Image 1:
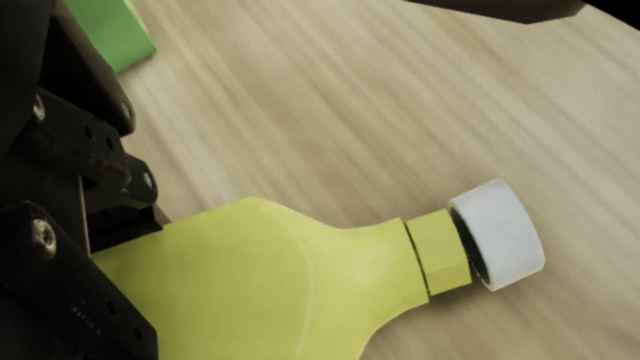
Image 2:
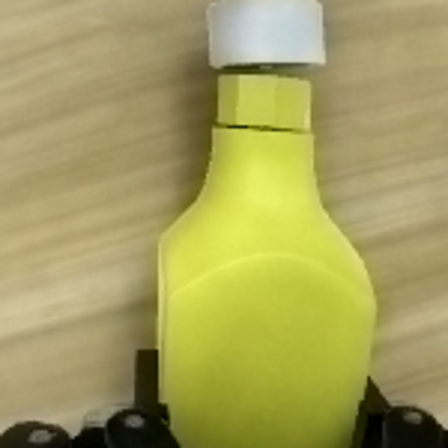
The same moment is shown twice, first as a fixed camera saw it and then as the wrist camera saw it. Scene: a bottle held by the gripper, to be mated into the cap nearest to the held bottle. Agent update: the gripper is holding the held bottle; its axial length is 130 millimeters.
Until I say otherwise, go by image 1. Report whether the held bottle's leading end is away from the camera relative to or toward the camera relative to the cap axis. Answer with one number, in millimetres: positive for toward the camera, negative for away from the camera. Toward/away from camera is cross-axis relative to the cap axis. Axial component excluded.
+2
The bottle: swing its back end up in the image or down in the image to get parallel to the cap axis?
down
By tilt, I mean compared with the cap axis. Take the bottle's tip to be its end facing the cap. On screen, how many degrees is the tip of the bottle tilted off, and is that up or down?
6°, down
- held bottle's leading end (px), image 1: (456, 245)
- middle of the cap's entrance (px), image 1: (470, 245)
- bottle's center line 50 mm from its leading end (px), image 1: (280, 305)
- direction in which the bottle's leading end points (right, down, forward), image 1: [0.95, -0.32, -0.02]
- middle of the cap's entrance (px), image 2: (267, 64)
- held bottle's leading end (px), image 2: (266, 78)
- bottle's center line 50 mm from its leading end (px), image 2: (255, 287)
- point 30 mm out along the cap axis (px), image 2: (273, 189)
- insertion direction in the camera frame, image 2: [-0.08, -0.92, -0.38]
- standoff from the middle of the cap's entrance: 3 mm
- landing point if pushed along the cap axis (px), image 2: (265, 64)
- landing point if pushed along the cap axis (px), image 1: (468, 239)
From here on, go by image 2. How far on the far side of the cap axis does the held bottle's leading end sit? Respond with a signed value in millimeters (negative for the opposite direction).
-2
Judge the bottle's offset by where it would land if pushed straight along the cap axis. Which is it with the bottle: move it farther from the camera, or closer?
Move it farther from the camera, 2 mm.
